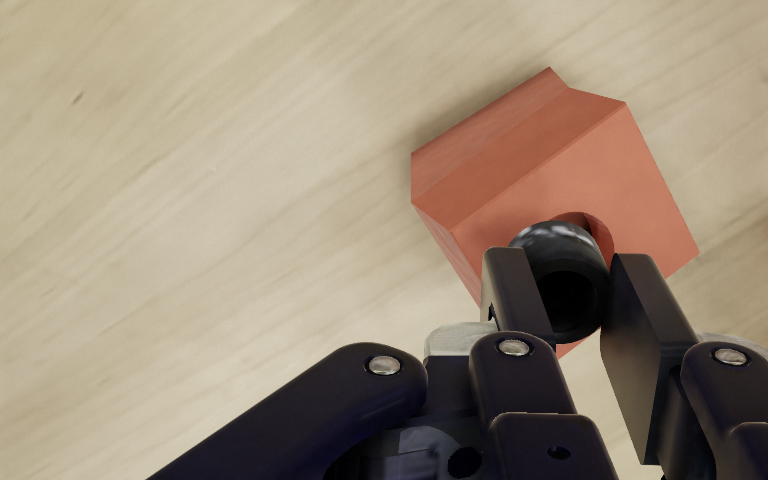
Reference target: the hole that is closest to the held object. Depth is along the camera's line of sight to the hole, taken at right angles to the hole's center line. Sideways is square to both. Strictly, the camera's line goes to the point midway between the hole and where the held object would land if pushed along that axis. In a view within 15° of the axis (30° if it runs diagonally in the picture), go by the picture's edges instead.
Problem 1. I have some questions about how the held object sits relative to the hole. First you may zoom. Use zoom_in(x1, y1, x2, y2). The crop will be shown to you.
zoom_in(370, 90, 690, 410)
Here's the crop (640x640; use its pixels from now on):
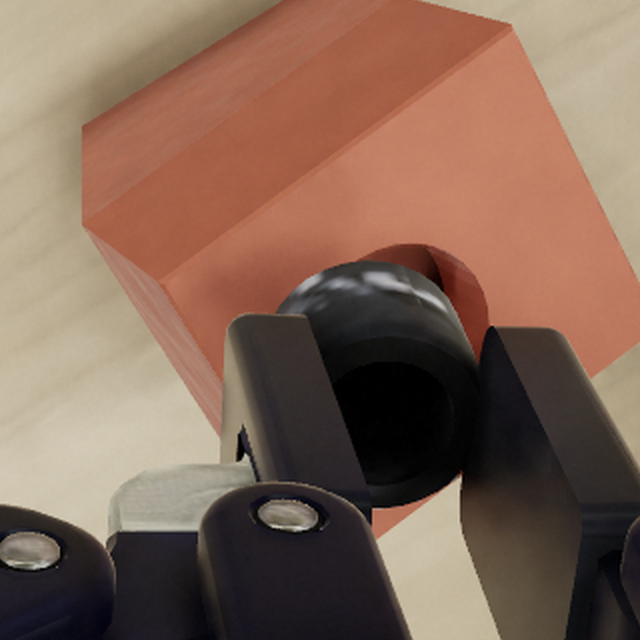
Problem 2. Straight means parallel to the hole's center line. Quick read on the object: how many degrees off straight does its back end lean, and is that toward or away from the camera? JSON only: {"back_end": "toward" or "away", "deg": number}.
{"back_end": "toward", "deg": 13}
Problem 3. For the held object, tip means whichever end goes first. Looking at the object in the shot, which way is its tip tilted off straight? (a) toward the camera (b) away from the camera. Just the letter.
b
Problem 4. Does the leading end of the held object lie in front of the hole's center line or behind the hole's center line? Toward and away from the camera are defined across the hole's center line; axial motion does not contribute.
In front
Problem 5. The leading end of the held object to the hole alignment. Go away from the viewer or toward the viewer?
Away
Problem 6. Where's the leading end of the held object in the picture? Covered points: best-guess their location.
(362, 351)
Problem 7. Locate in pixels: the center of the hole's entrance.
(396, 344)
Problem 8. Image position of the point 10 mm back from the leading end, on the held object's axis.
(374, 393)
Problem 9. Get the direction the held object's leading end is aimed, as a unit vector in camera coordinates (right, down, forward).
[0.05, -0.39, 0.92]
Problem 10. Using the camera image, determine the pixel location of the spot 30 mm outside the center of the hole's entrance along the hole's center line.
(543, 437)
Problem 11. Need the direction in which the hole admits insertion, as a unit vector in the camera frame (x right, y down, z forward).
[-0.29, -0.28, 0.92]
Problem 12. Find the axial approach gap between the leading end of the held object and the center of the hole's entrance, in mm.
13.4
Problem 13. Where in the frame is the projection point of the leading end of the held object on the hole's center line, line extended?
(456, 382)
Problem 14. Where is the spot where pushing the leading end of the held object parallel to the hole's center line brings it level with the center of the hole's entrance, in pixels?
(306, 314)
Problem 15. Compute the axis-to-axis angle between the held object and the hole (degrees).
21
